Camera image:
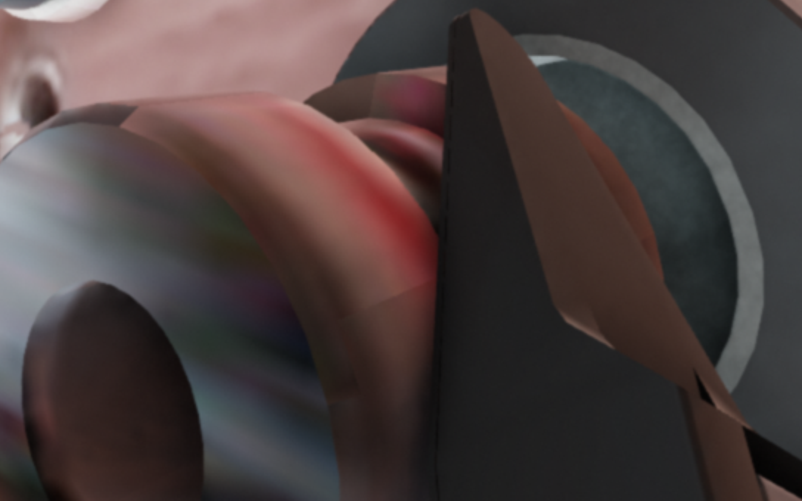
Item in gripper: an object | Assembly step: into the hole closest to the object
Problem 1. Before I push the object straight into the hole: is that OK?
Yes. It's lined up and straight, so push it straight in.
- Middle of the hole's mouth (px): (545, 242)
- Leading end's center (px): (473, 262)
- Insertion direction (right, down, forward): [0.67, 0.00, 0.74]
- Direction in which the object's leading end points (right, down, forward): [0.65, 0.00, 0.76]
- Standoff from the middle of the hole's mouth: 13.6 mm
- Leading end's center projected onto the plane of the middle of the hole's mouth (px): (543, 246)
